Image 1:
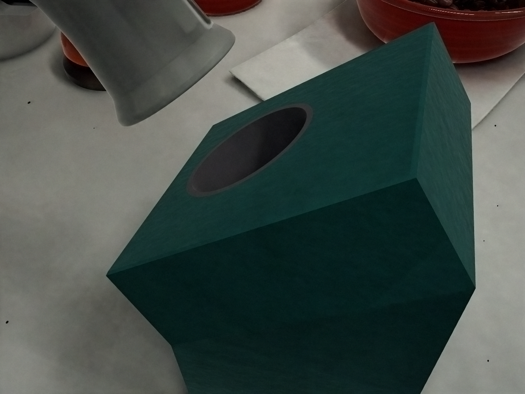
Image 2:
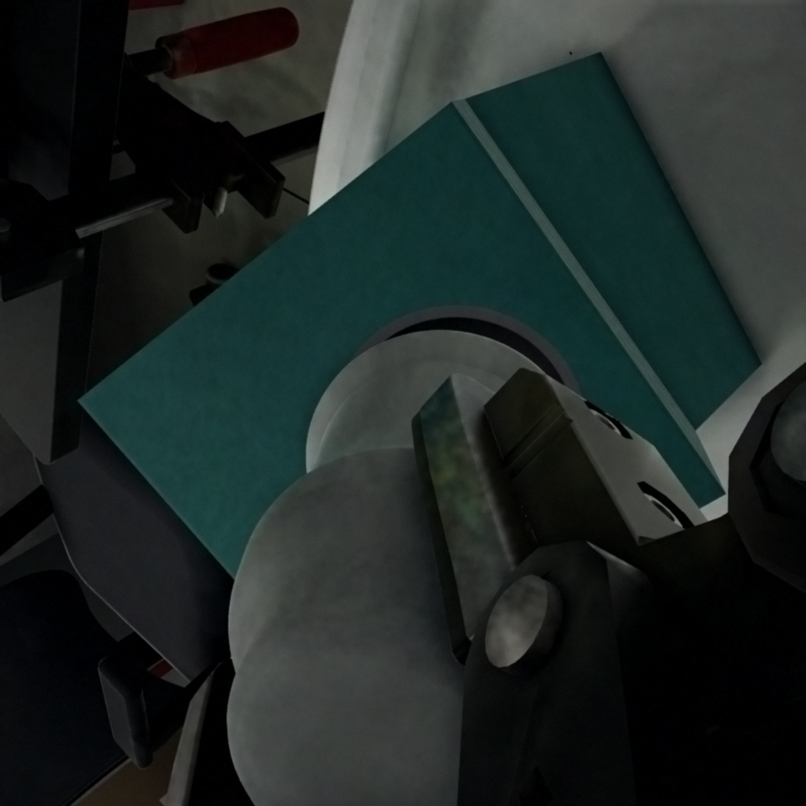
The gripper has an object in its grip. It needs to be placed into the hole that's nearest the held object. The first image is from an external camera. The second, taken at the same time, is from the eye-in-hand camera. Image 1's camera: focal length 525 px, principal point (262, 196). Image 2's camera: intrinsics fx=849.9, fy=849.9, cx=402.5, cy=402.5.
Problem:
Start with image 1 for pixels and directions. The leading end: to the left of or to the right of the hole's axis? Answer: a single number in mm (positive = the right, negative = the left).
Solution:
-6.2
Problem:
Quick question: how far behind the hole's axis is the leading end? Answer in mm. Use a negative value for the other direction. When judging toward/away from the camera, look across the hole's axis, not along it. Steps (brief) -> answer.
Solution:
Image 1: leading end at (178, 81), hole at (247, 147)
Image 2: leading end at (443, 463), hole at (457, 428)
Let g be the gap along the axis, d the offset away from image 1's camera, and s the offset to the right in image 1
s ≈ -6.2 mm
In image 1 it looks 29.0 mm out along the axis: 0.95 g + 0.31 d + 0.01 s = 29.0
In image 2 it looks -1.1 mm across the axis (right is positive): 0.99 d - 0.15 s = -1.1
Solving: g = 31.3 mm, d = -2.1 mm
Final answer: -2.1
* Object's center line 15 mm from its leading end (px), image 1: (147, 41)
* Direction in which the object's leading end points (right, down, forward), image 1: [0.57, 0.72, 0.40]
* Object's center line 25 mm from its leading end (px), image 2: (427, 530)
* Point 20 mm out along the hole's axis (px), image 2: (448, 470)
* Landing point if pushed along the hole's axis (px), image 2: (457, 398)
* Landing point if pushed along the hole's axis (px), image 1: (233, 159)
